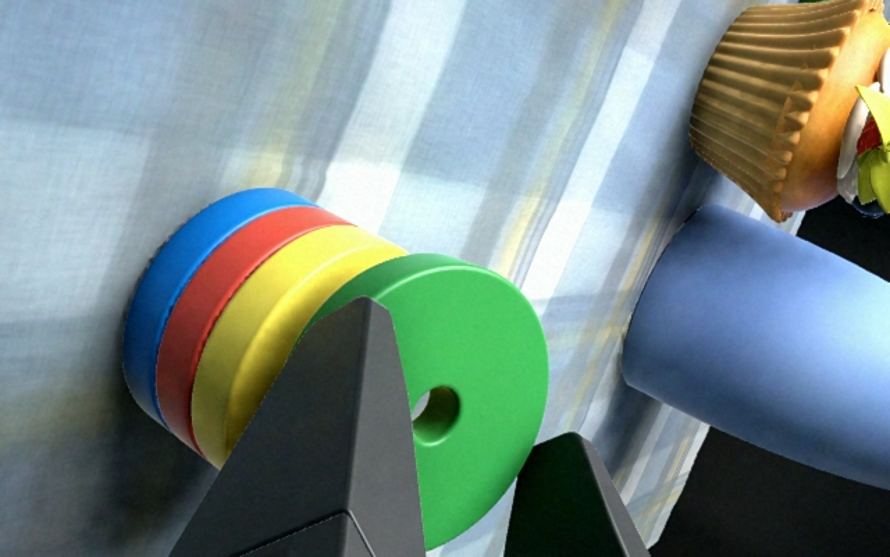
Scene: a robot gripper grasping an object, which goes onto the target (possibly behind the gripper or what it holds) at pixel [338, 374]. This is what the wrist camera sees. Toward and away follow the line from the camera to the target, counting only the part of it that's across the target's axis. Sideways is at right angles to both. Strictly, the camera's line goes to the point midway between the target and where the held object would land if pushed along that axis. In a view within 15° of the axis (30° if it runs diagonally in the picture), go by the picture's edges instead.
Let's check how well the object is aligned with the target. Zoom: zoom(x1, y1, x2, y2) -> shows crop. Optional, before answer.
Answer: zoom(140, 87, 610, 557)
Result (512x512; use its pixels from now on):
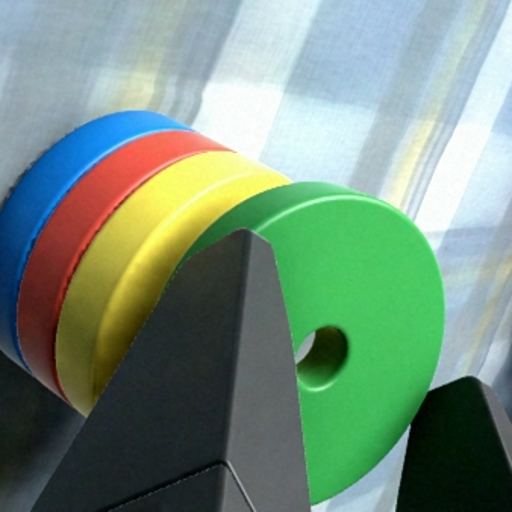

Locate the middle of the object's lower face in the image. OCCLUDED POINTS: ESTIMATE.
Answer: [288, 337]

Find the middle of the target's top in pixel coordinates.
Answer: [215, 313]

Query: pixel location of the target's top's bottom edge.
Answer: [129, 448]

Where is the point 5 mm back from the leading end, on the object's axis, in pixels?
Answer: [310, 350]

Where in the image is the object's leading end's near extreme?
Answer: [174, 264]

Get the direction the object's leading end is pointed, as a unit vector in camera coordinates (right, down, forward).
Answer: [-0.59, -0.24, 0.77]

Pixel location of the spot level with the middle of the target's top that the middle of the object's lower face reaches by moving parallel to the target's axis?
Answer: [223, 296]

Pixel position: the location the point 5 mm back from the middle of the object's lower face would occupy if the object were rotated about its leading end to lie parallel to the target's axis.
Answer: [317, 355]

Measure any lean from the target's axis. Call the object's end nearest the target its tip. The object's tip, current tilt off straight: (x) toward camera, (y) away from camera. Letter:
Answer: y

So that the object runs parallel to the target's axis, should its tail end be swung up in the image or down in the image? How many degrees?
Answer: 0°

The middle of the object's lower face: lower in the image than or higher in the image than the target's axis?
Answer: Higher

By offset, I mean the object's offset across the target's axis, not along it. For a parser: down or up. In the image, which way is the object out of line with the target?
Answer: up
